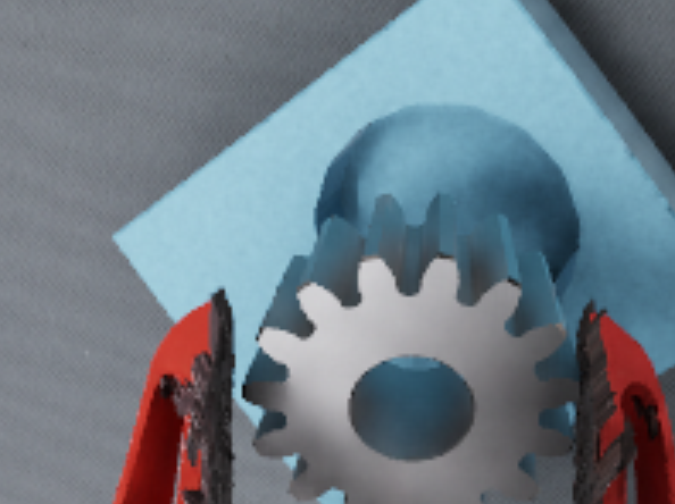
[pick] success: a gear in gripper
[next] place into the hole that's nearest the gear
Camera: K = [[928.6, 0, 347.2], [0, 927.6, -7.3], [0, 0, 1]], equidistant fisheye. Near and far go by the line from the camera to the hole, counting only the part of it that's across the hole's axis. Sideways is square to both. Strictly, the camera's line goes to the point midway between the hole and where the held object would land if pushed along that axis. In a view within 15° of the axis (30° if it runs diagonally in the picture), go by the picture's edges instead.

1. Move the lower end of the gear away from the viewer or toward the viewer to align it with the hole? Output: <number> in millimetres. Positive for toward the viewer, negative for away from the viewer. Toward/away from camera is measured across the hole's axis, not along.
7.8
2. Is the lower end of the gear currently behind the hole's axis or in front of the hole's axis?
Behind
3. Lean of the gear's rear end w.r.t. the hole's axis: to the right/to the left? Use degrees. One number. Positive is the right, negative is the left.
10
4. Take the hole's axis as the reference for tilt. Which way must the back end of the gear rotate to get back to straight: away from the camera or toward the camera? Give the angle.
Away from the camera, 4°
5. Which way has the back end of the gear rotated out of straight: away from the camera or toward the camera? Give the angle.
Toward the camera, 4°
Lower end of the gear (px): (417, 324)
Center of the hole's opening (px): (443, 235)
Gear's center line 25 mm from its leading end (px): (411, 407)
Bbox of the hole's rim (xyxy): [314, 104, 578, 354]
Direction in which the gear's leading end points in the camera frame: [0.10, -0.08, 0.99]
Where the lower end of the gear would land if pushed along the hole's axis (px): (439, 281)
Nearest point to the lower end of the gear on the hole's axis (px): (422, 273)
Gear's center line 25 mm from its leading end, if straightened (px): (375, 405)
